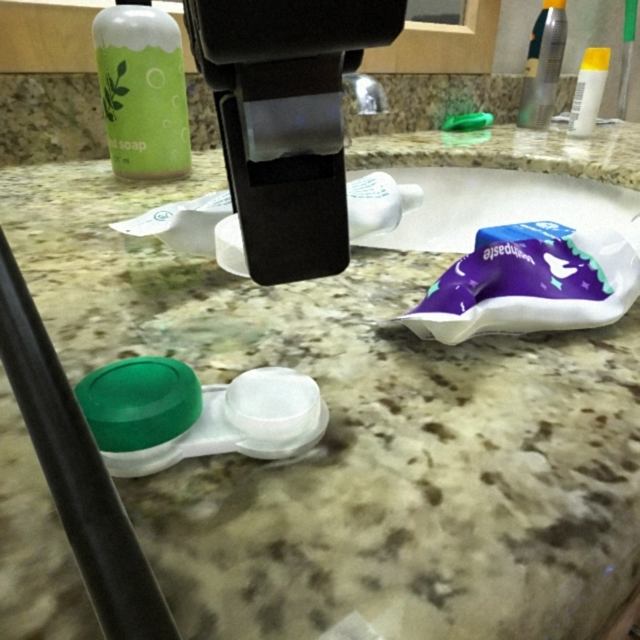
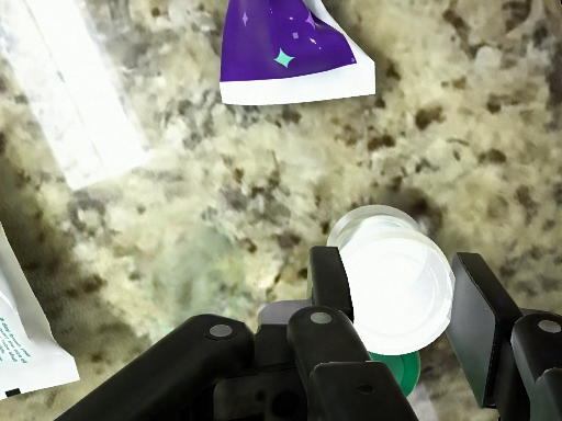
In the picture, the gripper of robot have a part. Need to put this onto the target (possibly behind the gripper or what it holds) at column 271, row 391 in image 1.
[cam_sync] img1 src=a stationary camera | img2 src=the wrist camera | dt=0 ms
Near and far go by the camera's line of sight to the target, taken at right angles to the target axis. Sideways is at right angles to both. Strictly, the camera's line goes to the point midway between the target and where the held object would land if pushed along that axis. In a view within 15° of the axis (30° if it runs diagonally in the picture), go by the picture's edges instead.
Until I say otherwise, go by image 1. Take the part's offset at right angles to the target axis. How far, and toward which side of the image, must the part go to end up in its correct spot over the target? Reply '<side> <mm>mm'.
left 4mm

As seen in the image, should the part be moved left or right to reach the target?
Left

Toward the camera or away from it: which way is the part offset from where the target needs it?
Away

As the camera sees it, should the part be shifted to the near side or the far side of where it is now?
the near side

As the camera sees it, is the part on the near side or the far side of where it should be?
the far side

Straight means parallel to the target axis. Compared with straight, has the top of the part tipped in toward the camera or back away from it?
It has tipped 2.4 degrees in toward the camera.

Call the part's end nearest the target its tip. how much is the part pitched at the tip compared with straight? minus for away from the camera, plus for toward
-2.4°

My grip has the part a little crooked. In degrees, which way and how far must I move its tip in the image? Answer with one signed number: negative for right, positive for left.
3.4°
